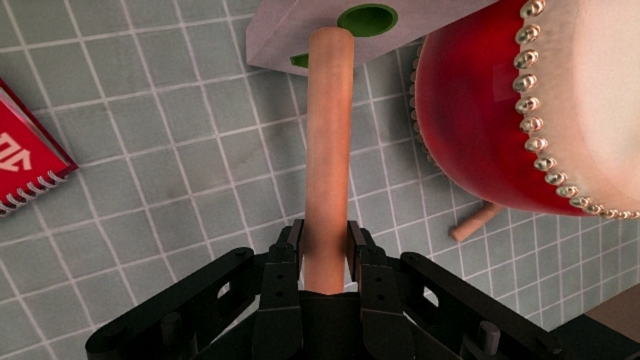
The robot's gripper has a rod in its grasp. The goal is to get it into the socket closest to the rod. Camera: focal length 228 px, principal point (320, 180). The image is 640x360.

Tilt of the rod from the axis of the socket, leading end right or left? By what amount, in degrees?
right, 1°
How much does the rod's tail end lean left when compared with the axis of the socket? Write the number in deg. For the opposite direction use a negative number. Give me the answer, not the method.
1
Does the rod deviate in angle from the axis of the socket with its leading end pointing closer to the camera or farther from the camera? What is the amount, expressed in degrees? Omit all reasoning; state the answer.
closer, 5°
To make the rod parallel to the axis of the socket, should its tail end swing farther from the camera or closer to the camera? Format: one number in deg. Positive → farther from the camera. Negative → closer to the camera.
-5
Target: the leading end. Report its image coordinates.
(331, 34)
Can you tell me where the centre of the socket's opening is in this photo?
(366, 22)
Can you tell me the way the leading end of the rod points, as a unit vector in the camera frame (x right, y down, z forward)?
[0.02, -0.98, -0.21]
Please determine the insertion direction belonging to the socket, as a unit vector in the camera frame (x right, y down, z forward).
[0.01, -0.99, -0.13]
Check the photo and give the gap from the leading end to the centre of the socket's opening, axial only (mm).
6.2 mm
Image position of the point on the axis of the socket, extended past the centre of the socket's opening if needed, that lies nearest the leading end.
(366, 34)
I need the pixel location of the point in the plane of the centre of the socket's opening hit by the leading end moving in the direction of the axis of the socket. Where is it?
(331, 22)
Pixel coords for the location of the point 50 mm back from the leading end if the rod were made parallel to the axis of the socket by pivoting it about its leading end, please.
(329, 127)
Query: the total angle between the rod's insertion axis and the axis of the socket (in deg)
5°
